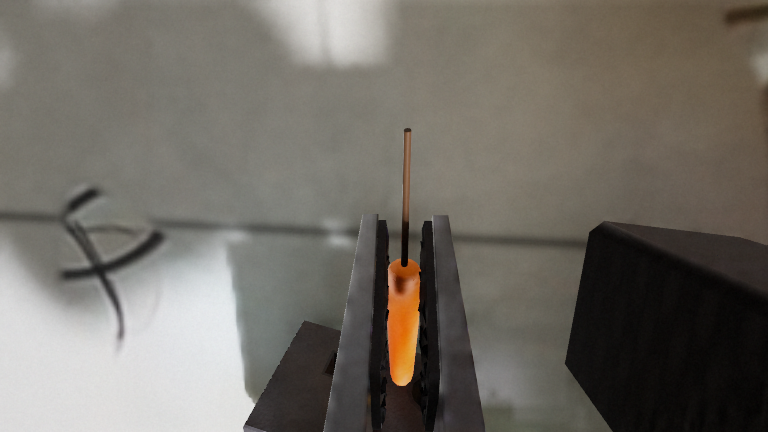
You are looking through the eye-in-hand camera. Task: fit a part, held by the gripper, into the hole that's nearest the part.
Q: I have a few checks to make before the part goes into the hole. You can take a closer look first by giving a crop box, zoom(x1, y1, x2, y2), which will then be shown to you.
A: zoom(310, 242, 500, 432)
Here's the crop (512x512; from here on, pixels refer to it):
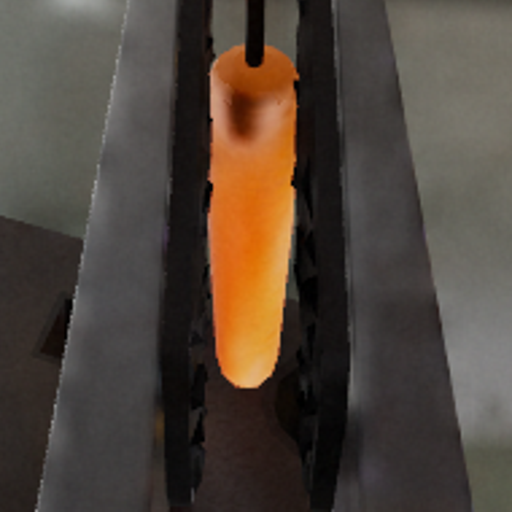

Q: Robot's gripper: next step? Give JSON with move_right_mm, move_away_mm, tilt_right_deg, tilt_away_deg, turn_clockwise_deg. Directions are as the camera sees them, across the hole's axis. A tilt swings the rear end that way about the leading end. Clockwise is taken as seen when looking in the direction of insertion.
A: {"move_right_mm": 9.6, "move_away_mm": -0.9, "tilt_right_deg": 4, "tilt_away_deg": -1, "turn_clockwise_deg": 0}

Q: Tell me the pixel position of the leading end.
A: [246, 370]

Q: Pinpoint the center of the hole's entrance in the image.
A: [325, 406]

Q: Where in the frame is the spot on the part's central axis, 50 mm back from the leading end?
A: [255, 32]

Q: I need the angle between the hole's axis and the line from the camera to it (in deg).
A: 35°

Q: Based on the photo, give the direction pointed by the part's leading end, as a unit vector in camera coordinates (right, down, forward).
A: [0.00, 0.82, 0.57]

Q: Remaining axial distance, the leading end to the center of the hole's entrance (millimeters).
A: 2.5 mm

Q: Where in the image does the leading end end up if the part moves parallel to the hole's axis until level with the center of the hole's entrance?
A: [244, 383]

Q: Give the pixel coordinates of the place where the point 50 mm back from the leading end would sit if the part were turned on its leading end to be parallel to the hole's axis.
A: [293, 47]
